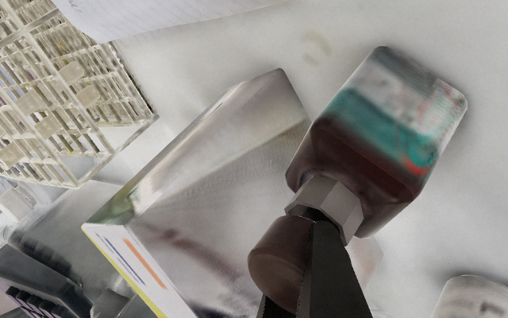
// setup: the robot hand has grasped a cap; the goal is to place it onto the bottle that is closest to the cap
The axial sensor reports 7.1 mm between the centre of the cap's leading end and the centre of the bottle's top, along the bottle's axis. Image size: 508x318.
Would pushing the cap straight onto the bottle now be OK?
No. Swing the cap's back end 5.9° further from the camera, pivoting on its leading end. Shift the cap 2.5 mm to the left. Then guide it straight on.
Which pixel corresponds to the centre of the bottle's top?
(314, 226)
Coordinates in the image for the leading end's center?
(310, 248)
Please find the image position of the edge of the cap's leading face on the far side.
(296, 267)
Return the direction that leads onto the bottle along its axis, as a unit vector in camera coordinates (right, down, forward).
[0.56, -0.63, 0.53]
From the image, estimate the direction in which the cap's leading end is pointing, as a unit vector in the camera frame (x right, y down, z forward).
[0.54, -0.58, 0.62]
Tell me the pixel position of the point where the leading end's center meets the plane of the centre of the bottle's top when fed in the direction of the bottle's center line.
(321, 231)
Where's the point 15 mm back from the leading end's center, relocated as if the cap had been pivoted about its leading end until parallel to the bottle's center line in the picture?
(284, 287)
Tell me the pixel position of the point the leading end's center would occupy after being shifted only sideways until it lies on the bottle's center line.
(303, 243)
